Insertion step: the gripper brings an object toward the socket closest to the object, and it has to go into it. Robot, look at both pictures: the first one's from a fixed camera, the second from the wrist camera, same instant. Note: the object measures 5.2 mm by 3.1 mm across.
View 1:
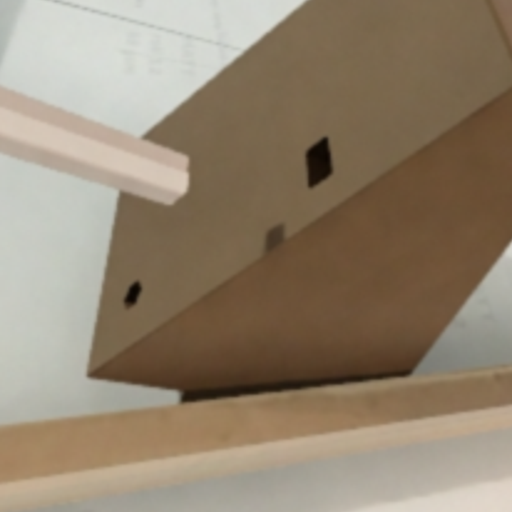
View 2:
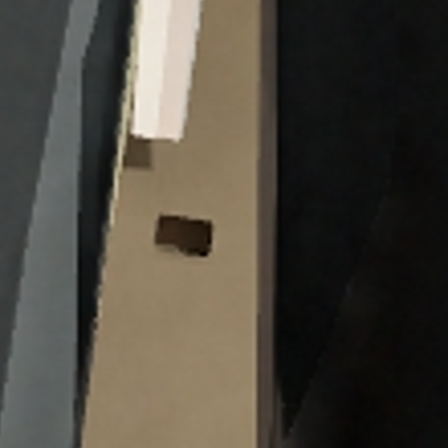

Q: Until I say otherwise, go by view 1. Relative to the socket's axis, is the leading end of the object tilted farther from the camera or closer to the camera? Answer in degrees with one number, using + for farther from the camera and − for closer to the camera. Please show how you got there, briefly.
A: If it were straight, the object would be seen about 63° from end-on
It's seen about 65° from end-on
Its back end leans 65 - 63 = 2° farther from the camera, so its leading end points closer to the camera
Answer: -2
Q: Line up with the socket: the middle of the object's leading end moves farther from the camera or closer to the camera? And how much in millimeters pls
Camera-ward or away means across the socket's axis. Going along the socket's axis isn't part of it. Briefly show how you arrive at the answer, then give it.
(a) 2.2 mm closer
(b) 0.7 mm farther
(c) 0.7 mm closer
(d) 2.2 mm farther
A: View 1: leading end at x=180, y=180, socket at x=318, y=161
View 2: leading end at x=158, y=125, socket at x=183, y=235
Let g be the gap along the axis, d the offset away from view 1's camera, and s the offset downward in view 1
s ≈ 8.4 mm
In view 1 it looks 12.6 mm out along the axis: 0.8 g + 0.59 d - 0.04 s = 12.6
In view 2 it looks -4.8 mm across the axis (right is positive): 0.67 d - 0.75 s = -4.8
Solving: g = 14.5 mm, d = 2.2 mm
Answer: a
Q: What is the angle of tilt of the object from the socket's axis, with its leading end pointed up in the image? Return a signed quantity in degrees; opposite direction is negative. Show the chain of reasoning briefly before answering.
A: Leading end at x=180, y=180
10 mm back along its center line: x=91, y=150
If it were straight, that would be at x=94, y=146
The difference has a component of 5.0 px down in the image
At about 10.7 px/mm, that's 5.0 / 10.7 = 0.5 mm
Its back end leans asin(0.5 / 10) = 3° that way, so its leading end points up in the image
Answer: +3
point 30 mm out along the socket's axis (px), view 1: x=95, y=48
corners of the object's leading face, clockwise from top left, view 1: x=174, y=167, x=191, y=154, x=186, y=194, x=169, y=207
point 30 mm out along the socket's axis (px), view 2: x=200, y=155
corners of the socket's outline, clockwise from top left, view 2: x=157, y=213, x=214, y=221, x=209, y=258, x=152, y=249
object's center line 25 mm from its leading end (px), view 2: x=168, y=28
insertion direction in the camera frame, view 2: [0.05, 0.36, 0.93]
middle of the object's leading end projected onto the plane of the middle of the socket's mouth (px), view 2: x=153, y=165
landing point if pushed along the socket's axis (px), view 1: x=279, y=220
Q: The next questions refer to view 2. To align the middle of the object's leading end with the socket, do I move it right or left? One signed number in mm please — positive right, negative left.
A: +4.6
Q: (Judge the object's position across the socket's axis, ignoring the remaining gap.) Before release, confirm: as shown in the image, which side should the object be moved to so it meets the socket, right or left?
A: Right
